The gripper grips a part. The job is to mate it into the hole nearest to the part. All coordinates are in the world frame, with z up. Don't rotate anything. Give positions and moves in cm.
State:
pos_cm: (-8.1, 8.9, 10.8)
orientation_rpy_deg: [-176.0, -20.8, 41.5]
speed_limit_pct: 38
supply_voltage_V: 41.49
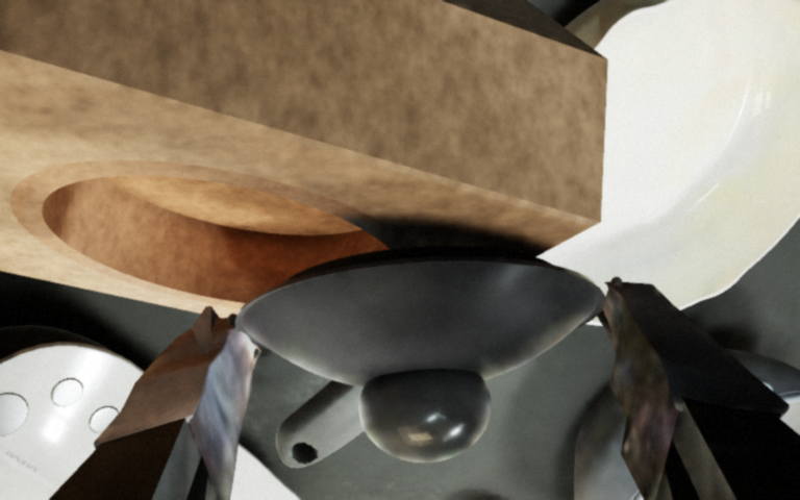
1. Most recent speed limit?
38%
